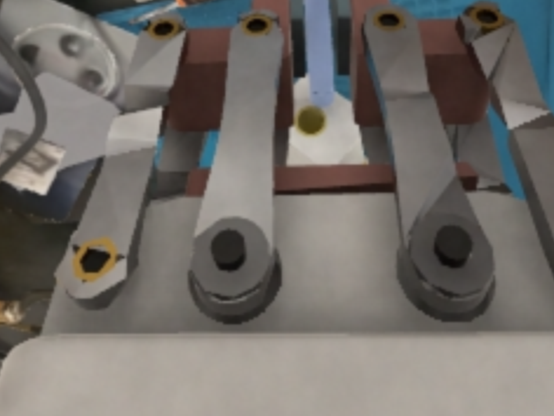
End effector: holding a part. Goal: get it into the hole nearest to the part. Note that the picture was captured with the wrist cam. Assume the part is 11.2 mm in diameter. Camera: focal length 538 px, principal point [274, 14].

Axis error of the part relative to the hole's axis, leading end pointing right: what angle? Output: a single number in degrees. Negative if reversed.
-1.4
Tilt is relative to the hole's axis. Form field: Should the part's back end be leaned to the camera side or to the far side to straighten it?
The back end should be leaned 8.1° to the camera side.
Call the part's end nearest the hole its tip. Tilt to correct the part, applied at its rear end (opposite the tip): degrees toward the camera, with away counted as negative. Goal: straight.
8.1°
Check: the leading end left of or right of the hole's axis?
Right
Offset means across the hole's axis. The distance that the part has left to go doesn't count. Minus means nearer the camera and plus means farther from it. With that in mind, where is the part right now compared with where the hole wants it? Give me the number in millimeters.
+8.1 mm
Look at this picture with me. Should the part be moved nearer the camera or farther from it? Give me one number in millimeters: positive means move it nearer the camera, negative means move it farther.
+8.1 mm
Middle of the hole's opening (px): [310, 121]
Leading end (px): [322, 98]
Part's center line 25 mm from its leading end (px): [320, 64]
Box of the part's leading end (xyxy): [310, 88, 334, 109]
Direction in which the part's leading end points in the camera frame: [0.10, 0.67, 0.74]
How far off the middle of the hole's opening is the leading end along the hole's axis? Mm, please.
Hard to tell from this far: probably 0 to 20 mm. A closer look would settle it.
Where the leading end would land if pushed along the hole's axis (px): [322, 102]
